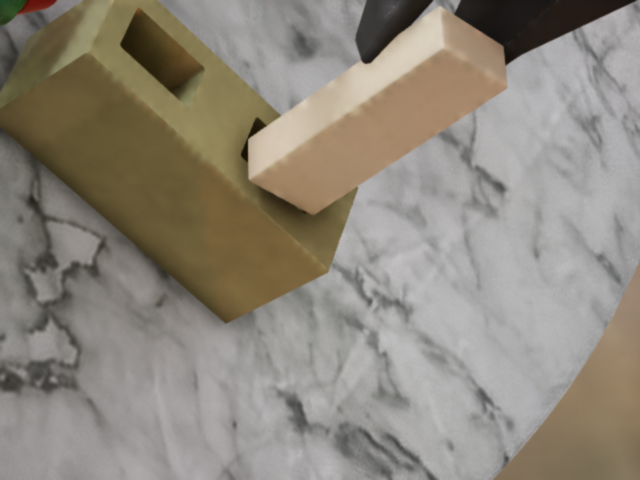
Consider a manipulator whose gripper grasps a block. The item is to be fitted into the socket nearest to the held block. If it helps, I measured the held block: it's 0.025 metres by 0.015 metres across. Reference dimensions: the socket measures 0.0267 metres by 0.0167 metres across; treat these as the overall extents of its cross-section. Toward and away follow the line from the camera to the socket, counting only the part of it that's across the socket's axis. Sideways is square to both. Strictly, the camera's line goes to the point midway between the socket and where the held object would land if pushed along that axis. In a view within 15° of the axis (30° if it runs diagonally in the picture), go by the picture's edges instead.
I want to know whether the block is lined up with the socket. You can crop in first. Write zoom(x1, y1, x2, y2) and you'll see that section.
zoom(220, 0, 570, 350)
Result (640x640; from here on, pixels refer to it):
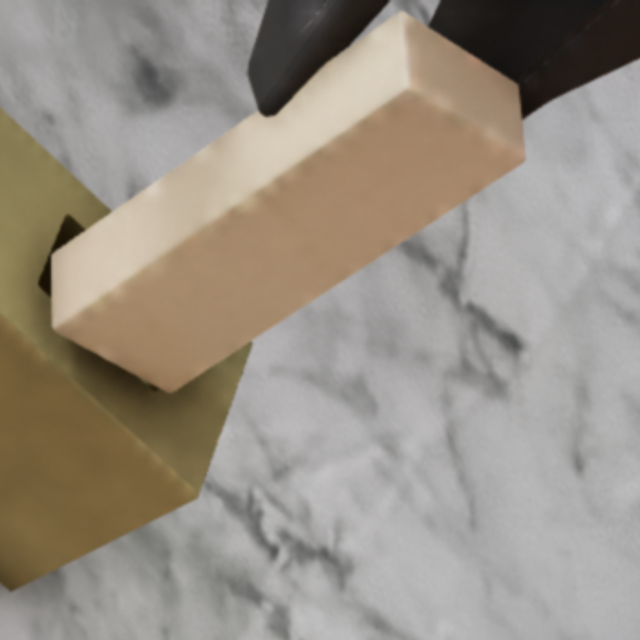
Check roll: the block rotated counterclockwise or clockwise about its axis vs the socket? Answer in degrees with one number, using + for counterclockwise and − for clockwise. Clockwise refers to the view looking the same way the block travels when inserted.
17
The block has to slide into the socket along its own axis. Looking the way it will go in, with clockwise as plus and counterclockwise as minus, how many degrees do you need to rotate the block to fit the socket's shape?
+17°
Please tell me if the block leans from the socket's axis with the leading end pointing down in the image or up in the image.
Down
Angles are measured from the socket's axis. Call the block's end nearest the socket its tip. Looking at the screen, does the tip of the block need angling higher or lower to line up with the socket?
Higher
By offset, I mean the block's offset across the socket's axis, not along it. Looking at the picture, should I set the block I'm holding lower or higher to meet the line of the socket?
higher
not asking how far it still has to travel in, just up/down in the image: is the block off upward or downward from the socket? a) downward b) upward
a
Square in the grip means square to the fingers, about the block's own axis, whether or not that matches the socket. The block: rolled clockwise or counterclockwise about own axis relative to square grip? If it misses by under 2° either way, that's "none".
Counterclockwise
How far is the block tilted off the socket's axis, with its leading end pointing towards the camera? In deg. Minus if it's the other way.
5
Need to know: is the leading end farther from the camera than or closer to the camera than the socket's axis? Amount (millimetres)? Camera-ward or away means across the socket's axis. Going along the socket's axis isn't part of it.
Closer, 6.1 mm
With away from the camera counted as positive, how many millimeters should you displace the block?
6.1 mm
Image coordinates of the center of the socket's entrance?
(111, 303)
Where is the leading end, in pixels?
(109, 325)
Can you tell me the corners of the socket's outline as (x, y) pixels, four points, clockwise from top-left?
(66, 212), (184, 320), (156, 394), (36, 284)
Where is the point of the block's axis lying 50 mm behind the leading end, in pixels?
(341, 168)
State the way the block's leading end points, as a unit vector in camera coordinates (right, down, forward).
[-0.69, 0.44, 0.57]
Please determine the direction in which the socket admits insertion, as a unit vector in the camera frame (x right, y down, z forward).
[-0.69, 0.36, 0.63]
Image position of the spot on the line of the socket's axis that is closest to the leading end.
(122, 296)
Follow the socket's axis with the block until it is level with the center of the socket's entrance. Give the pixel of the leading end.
(98, 331)
